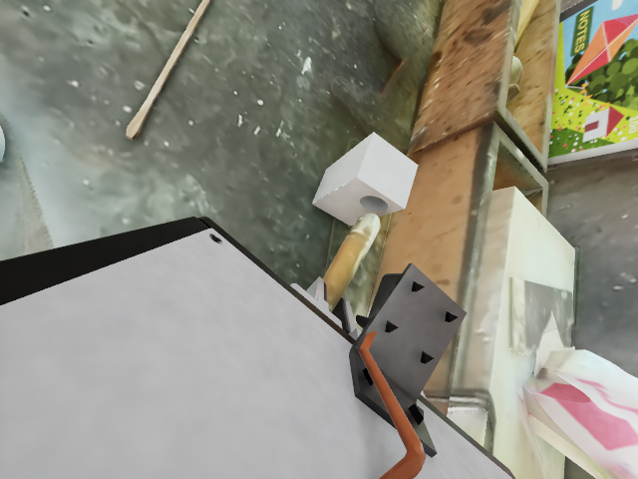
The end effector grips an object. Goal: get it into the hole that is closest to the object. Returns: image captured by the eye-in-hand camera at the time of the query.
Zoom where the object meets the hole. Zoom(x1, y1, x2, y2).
zoom(320, 160, 480, 320)
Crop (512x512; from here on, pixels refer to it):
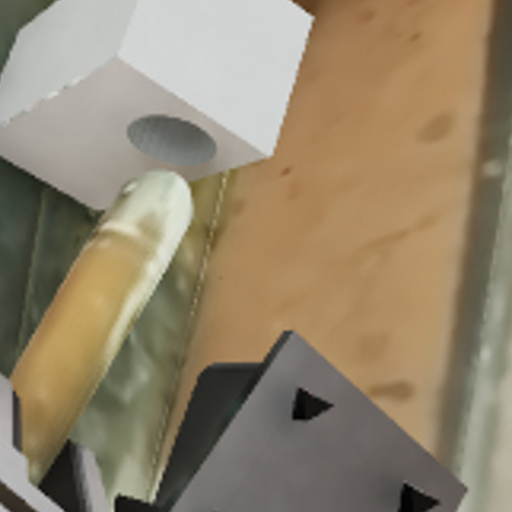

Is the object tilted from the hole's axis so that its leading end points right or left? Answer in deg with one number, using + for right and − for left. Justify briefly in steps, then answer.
Leading end at (168, 182)
50 mm back along its center line: (70, 355)
If it were straight, that would be at (104, 372)
The difference has a component of 37.8 px left
At about 4.45 px/mm, that's 37.8 / 4.45 = 8.5 mm
Its tail end leans asin(8.5 / 50) = 10° that way, so its leading end points right
Final answer: 10

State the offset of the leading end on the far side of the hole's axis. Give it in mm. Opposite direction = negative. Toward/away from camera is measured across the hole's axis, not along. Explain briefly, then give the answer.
Leading end at (168, 182), hole at (170, 141)
Gap along the axis ≈ 11.6 mm
Pushed straight in, it lands at (181, 141)
Its miss has a component of 2.7 px closer to the camera
Scale that way ≈ 1.91 px/mm
Offset = 2.7 / 1.91 = 1.4 mm
Final answer: -1.4

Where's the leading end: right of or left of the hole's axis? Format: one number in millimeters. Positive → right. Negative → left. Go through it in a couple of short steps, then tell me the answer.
Leading end at (168, 182), hole at (170, 141)
Gap along the axis ≈ 11.6 mm
Pushed straight in, it lands at (181, 141)
Its miss has a component of 10.5 px right
Scale that way ≈ 4.06 px/mm
Offset = 10.5 / 4.06 = 2.6 mm
Final answer: 2.6

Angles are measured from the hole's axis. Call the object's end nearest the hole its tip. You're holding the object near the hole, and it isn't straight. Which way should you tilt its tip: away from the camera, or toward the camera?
toward

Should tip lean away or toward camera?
toward

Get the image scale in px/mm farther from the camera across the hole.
1.9

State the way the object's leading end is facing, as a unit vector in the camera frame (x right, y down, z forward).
[0.50, -0.81, 0.30]
